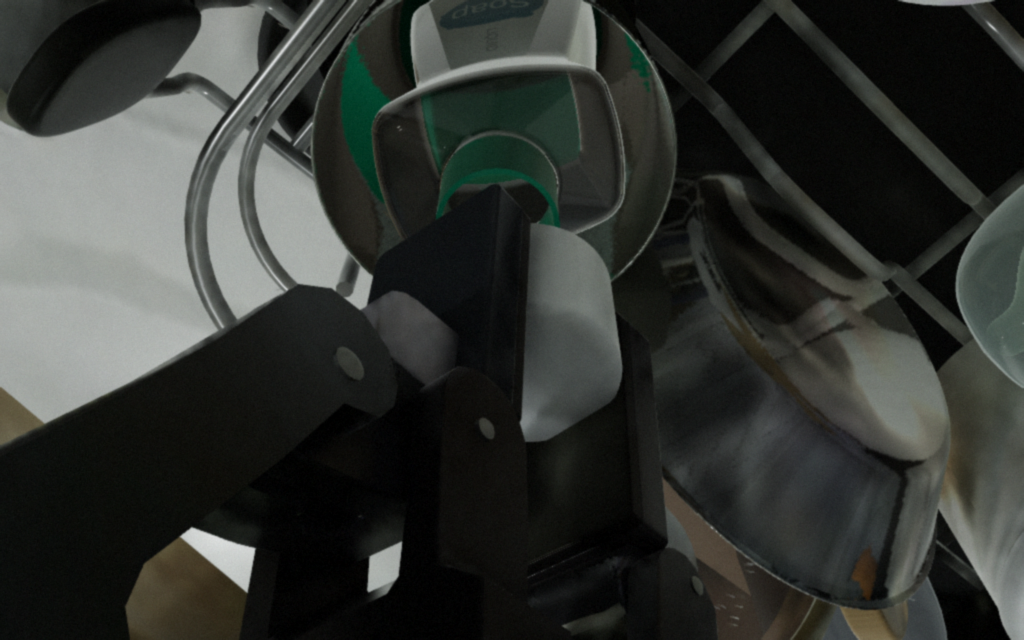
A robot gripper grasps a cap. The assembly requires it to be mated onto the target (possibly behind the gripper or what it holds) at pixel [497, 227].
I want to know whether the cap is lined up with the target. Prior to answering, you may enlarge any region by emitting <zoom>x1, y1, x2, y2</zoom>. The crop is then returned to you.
<zoom>380, 50, 740, 410</zoom>
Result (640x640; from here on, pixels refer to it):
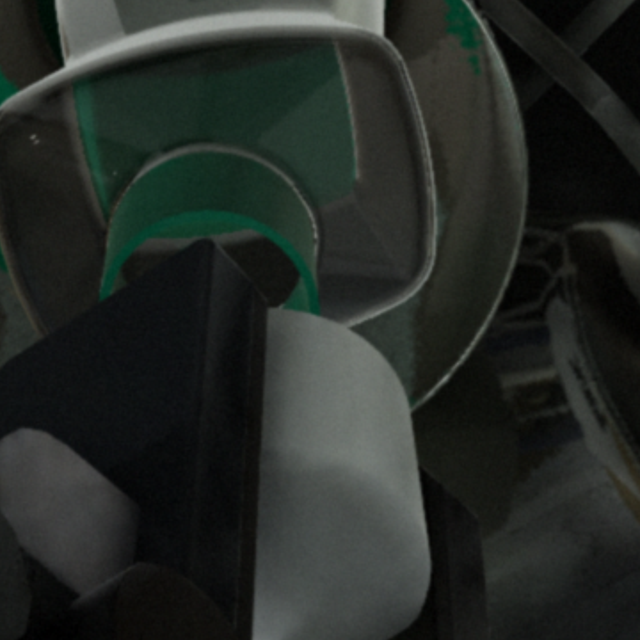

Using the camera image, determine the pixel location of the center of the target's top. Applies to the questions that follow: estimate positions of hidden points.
(209,315)

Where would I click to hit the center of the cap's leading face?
(261,433)

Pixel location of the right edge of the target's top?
(320,314)

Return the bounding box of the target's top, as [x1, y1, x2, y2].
[99, 212, 320, 414]

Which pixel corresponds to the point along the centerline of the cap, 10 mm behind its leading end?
(265,512)

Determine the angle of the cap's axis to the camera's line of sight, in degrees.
36

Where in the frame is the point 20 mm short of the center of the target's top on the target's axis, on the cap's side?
(206,415)

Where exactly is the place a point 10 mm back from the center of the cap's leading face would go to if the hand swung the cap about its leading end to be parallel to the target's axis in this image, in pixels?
(263,496)

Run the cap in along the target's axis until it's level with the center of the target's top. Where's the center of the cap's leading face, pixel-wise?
(257,291)

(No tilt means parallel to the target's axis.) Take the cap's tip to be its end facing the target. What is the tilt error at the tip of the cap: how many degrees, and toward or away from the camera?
8° toward the camera

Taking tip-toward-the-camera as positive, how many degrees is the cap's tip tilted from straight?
8 degrees

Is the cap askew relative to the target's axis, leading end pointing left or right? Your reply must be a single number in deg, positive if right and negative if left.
-1

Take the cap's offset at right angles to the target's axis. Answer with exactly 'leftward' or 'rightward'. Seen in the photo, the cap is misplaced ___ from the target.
rightward

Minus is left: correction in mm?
-4.4 mm
